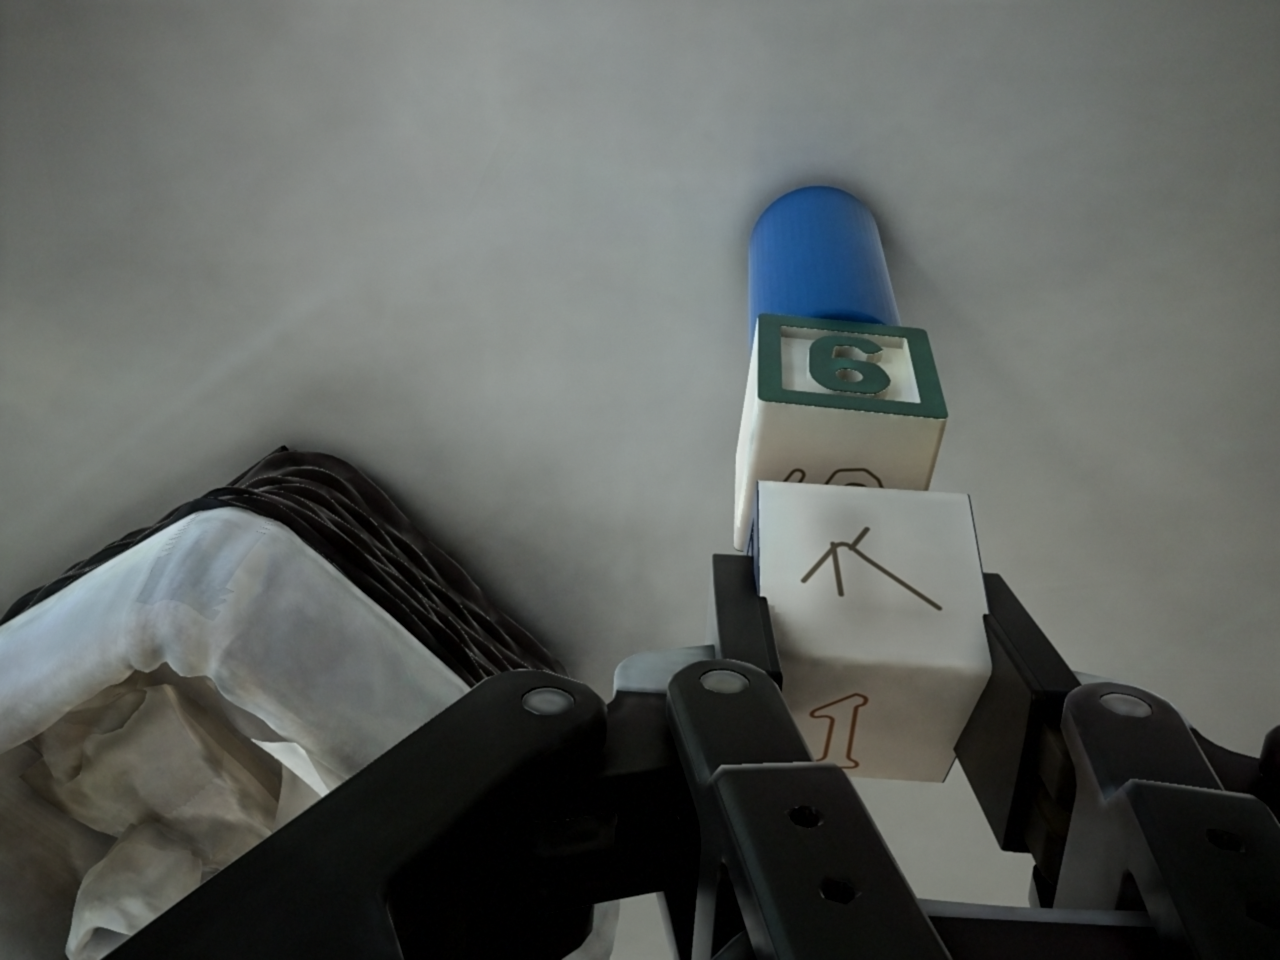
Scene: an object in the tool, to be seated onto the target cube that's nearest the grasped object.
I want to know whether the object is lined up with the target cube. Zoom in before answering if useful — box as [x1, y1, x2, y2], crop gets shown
[570, 320, 1050, 800]
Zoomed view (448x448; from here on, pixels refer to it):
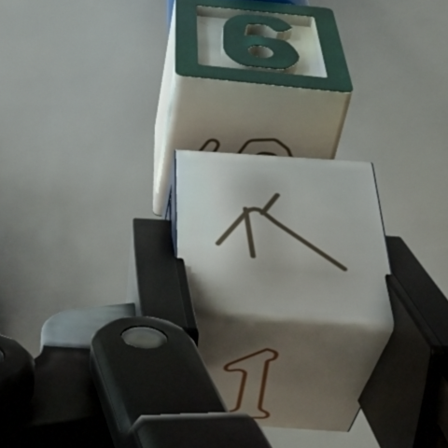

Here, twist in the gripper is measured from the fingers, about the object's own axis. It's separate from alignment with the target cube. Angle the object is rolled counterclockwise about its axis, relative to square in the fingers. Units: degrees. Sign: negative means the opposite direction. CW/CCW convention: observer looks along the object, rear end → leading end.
-0.3

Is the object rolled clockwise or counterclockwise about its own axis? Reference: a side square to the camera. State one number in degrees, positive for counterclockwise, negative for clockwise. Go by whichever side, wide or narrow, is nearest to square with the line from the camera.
-13.7

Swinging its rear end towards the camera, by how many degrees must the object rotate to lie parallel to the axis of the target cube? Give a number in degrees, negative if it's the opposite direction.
12.0

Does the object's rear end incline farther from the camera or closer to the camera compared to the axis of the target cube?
farther

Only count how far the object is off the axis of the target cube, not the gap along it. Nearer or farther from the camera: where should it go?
nearer

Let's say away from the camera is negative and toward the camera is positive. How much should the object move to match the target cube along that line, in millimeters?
+1.6 mm

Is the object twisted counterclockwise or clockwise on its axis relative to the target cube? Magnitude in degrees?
counterclockwise, 0.6 deg

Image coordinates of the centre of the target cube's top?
(248, 157)

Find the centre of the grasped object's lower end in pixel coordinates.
(255, 214)

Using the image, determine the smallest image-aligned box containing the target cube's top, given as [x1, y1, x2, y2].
[152, 73, 355, 233]

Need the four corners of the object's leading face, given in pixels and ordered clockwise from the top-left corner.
(174, 146), (372, 158), (327, 274), (152, 263)

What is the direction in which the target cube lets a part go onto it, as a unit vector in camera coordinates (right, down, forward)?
[0.08, -0.58, 0.81]

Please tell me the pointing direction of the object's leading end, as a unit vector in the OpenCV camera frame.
[0.04, -0.74, 0.67]

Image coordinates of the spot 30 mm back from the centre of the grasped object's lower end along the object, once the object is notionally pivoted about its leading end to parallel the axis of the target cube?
(269, 349)

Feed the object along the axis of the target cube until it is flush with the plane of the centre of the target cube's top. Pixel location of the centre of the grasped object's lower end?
(250, 165)
